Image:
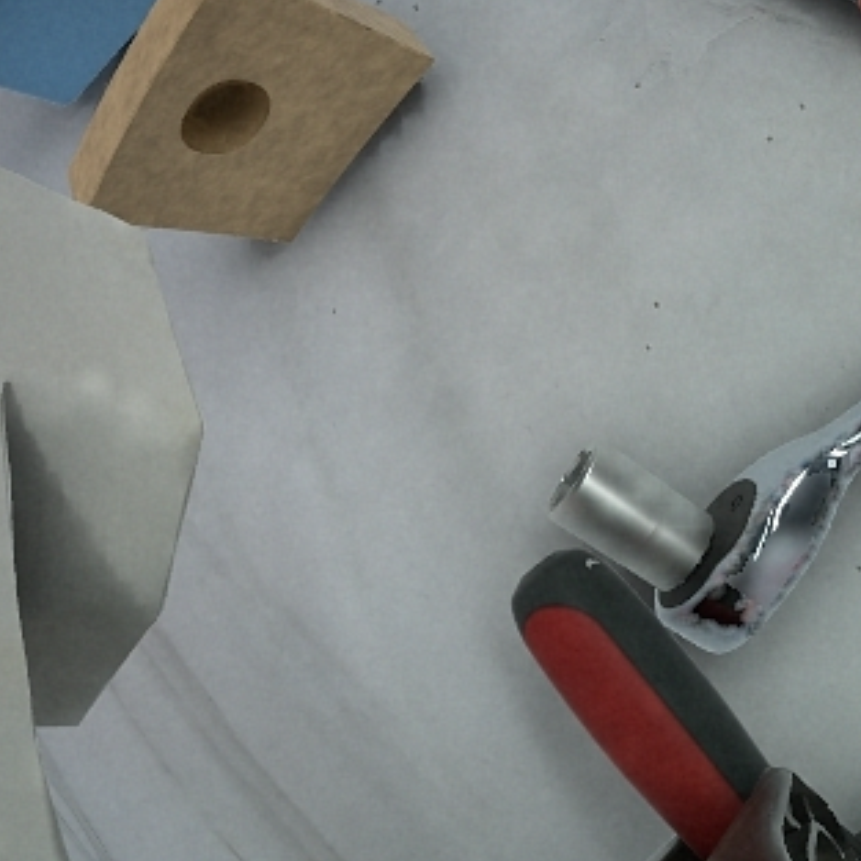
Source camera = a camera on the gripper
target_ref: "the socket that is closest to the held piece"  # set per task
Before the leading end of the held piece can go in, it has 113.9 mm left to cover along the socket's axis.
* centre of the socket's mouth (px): (226,118)
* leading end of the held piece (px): (539,564)
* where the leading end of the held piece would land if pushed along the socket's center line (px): (253,100)
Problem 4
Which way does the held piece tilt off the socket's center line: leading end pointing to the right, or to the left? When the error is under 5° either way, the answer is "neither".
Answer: neither
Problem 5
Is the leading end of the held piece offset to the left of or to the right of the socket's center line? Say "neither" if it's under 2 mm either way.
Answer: right
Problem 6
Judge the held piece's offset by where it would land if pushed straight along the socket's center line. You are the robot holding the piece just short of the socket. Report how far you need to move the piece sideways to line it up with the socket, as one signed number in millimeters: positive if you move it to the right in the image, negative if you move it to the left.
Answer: -6.8 mm
